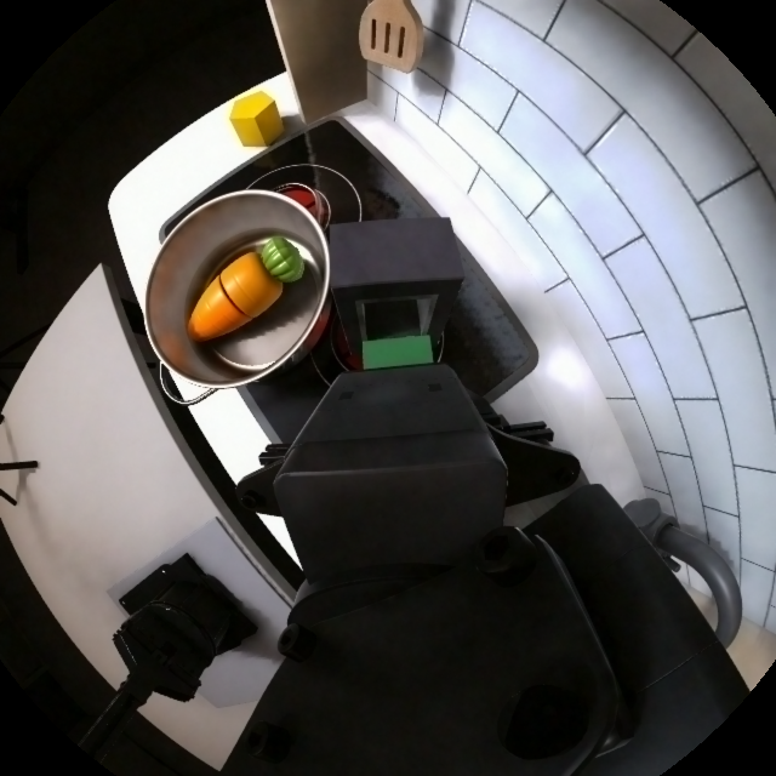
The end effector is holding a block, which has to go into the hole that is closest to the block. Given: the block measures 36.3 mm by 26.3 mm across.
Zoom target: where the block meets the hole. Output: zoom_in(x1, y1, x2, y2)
zoom_in(330, 270, 460, 400)
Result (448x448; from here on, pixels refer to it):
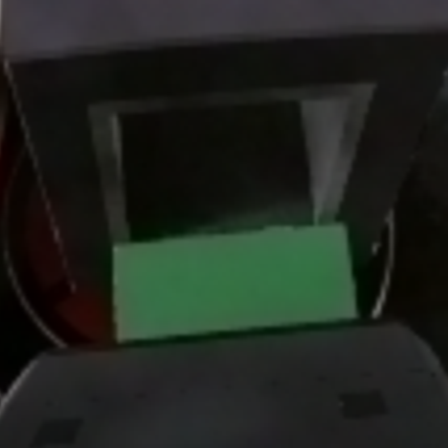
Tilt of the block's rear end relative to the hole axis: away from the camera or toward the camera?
toward
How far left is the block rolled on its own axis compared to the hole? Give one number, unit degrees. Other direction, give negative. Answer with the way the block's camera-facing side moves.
4.8
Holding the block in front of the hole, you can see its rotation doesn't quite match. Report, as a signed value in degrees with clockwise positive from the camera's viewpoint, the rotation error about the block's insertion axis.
-4.8 degrees
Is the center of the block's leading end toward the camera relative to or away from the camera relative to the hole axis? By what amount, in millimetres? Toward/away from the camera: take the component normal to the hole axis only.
away, 4.5 mm
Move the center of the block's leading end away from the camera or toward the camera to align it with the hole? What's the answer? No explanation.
toward
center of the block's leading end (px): (238, 306)
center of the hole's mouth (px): (227, 175)
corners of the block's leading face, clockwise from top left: (113, 244), (345, 222), (339, 357), (154, 374)
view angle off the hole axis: 65.0°
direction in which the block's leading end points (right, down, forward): [-0.06, -0.92, 0.38]
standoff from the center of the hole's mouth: 16.2 mm
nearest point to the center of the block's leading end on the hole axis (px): (241, 294)
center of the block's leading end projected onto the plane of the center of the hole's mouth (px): (225, 190)
